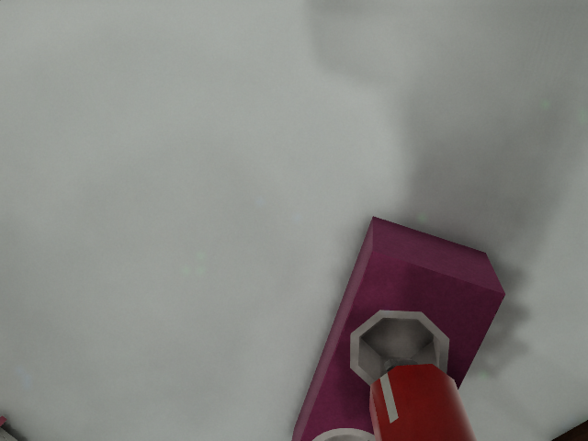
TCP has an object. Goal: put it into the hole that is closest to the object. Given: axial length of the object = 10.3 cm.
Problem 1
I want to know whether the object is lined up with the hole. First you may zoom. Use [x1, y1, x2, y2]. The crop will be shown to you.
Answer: [300, 221, 520, 441]
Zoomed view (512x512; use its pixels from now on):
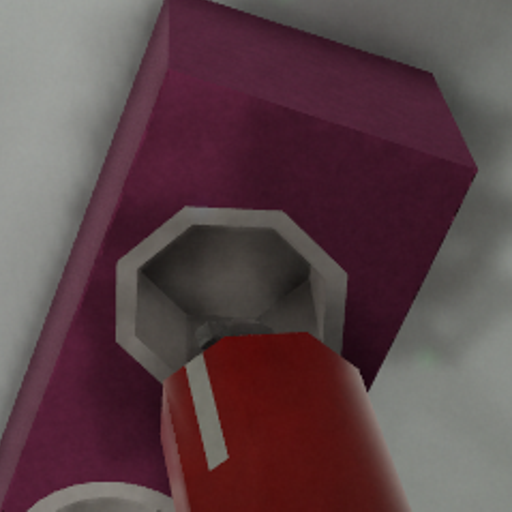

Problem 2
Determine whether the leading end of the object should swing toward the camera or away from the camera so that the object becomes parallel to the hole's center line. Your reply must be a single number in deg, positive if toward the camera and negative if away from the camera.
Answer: -14

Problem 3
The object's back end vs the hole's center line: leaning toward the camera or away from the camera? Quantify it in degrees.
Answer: Away, 14°

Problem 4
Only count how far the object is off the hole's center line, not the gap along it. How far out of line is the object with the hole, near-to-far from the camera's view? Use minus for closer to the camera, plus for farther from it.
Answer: +5 mm

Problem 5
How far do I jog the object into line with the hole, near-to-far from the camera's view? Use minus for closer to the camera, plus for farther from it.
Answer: -5 mm

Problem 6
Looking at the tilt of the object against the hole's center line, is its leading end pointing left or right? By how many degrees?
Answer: Left, 9°

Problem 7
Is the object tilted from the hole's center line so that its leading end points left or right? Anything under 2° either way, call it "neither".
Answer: Left

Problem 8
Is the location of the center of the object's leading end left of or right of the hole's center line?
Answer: Right
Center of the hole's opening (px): [229, 308]
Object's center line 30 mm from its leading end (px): [277, 472]
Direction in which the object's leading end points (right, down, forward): [-0.05, -0.53, 0.85]
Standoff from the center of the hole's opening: 2 mm
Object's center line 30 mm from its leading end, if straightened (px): [247, 442]
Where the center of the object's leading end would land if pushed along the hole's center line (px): [238, 330]
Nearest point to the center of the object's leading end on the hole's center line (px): [229, 315]
